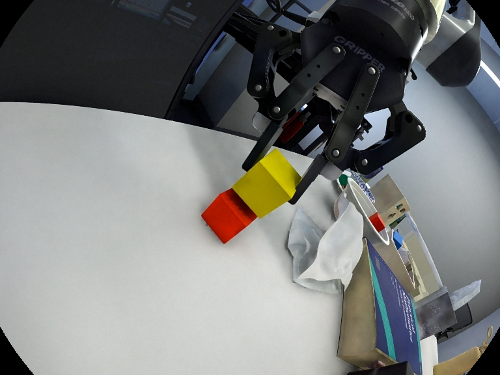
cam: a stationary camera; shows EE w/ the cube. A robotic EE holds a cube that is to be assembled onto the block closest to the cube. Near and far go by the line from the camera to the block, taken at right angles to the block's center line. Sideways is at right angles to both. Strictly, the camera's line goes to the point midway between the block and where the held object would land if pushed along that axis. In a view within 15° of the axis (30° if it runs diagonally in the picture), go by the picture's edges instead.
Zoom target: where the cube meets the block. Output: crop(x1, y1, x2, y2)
crop(190, 150, 300, 260)
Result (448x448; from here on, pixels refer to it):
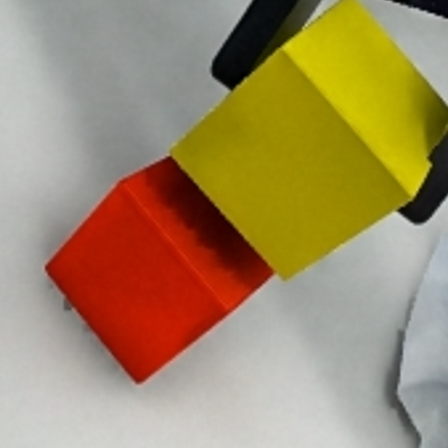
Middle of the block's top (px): (217, 216)
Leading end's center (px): (263, 177)
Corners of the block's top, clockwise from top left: (119, 178), (207, 134), (303, 249), (230, 315)
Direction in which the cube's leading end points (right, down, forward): [-0.61, 0.51, 0.61]
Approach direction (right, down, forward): [-0.61, 0.58, 0.53]
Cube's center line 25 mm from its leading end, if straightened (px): (358, 90)
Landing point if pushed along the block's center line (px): (227, 209)
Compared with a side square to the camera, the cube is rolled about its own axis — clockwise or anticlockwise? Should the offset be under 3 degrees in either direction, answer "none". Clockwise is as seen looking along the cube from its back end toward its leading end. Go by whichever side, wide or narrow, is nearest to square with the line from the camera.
Anticlockwise
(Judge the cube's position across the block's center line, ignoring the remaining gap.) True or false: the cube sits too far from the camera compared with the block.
True
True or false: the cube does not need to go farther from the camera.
True
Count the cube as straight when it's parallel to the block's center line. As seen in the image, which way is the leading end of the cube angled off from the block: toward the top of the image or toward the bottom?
top
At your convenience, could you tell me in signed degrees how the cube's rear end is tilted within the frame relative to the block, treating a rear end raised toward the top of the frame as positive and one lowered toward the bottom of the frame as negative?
-3.4°
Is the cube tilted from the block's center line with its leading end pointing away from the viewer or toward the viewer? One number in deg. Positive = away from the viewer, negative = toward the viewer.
5.2
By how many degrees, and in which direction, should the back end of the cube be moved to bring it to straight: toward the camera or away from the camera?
5.2°, away from the camera
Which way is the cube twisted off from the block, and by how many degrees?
Counterclockwise, 8.1°
